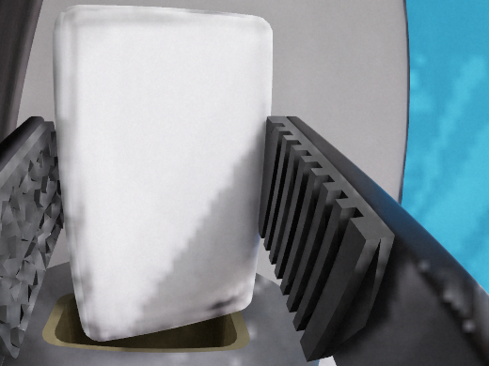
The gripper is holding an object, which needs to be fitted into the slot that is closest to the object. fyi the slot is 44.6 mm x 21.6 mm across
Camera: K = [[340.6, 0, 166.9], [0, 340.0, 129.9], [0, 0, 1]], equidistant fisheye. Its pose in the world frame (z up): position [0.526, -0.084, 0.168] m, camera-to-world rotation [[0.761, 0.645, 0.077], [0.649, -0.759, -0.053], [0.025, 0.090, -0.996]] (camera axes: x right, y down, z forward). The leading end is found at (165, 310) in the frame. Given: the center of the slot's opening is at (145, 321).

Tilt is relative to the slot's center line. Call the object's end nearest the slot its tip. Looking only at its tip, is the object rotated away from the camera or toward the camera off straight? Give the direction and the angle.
Away from the camera, 6°

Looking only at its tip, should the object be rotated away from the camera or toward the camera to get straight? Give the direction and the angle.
Toward the camera, 6°

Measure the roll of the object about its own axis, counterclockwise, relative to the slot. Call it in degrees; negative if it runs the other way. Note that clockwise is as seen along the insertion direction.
19

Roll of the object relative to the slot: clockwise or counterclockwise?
counterclockwise

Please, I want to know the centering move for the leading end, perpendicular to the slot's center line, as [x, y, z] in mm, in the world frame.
[-3.8, -3.1, 0.0]
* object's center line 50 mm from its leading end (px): (164, 110)
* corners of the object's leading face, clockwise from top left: (81, 303), (220, 276), (250, 310), (91, 349)
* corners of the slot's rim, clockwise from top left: (70, 294), (225, 297), (240, 345), (49, 340)

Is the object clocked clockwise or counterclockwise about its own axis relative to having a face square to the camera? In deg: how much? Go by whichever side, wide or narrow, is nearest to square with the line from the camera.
counterclockwise, 19°

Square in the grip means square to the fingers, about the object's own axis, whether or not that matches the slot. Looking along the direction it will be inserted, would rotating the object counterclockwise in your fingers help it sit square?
No
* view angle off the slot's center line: 53°

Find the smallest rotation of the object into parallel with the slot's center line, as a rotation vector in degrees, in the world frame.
[-5, -4, -1]

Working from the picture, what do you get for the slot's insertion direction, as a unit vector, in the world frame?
[0.64, -0.77, 0.00]
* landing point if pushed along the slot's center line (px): (164, 321)
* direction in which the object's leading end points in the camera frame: [0.00, 0.98, 0.20]

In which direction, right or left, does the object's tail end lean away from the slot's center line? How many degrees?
left, 1°
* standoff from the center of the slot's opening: 3.5 mm
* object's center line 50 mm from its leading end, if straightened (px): (166, 108)
